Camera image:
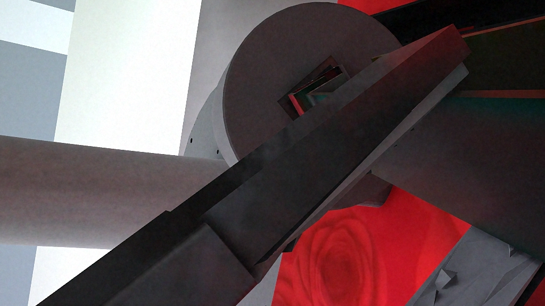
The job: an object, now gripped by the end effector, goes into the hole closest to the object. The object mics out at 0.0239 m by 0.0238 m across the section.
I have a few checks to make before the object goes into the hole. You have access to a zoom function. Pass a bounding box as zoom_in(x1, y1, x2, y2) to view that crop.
zoom_in(210, 20, 360, 170)
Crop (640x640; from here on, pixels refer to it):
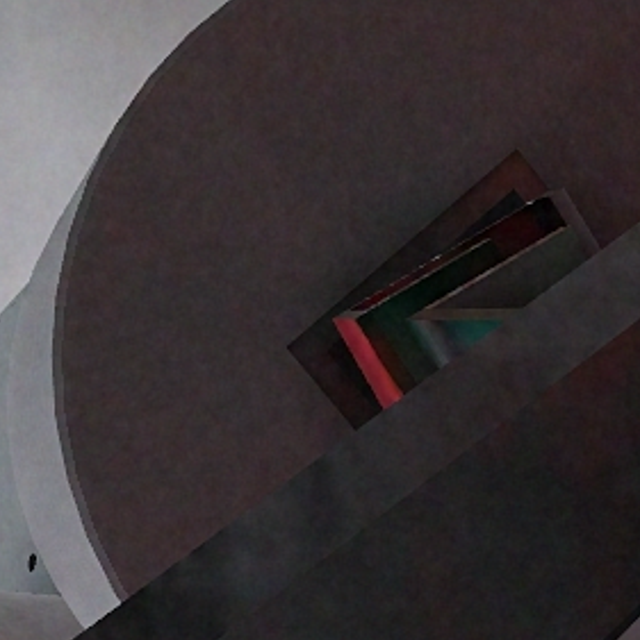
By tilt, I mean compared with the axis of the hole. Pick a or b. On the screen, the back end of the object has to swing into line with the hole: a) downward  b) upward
b
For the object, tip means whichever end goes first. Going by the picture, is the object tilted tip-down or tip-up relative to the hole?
tip-up
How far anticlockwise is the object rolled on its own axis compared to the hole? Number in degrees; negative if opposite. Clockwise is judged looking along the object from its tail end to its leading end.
-10
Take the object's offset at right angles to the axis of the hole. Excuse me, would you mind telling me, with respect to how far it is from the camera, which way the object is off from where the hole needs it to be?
Too near the camera
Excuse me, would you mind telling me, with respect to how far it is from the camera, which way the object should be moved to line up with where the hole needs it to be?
Farther from the camera
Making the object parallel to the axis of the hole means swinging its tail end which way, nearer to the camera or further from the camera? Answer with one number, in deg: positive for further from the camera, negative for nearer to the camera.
7
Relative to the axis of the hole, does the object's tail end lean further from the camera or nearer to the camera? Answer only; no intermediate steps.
nearer
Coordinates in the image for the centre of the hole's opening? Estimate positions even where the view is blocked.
(501, 367)
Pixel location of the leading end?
(500, 363)
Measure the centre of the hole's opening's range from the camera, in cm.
19.2 cm
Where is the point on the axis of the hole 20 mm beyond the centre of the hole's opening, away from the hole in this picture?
(576, 345)
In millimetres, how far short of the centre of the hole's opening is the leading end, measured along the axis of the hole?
4.4 mm
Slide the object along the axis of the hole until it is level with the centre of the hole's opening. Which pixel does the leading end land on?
(485, 368)
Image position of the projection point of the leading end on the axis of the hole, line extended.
(516, 363)
